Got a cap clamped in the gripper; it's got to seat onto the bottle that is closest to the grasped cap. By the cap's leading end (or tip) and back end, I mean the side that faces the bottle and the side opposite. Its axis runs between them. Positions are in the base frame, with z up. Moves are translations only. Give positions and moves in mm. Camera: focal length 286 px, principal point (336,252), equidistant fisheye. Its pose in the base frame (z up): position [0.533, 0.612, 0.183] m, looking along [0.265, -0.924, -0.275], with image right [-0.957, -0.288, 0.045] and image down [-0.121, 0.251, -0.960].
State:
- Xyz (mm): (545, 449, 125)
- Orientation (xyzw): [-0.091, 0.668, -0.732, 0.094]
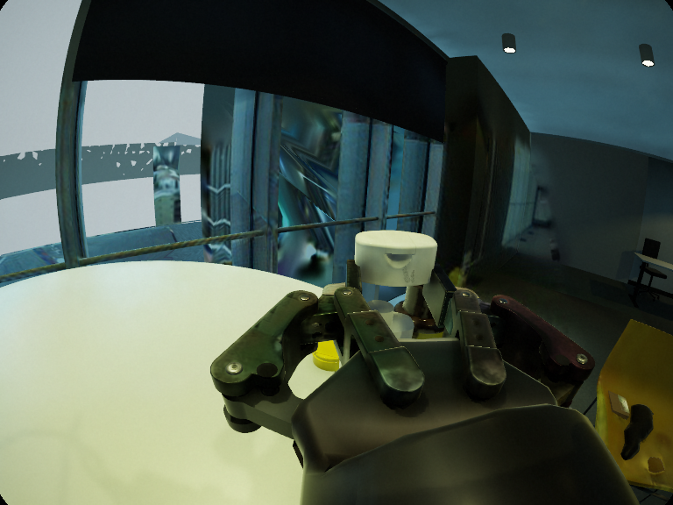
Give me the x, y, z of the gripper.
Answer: (545, 449, 125)
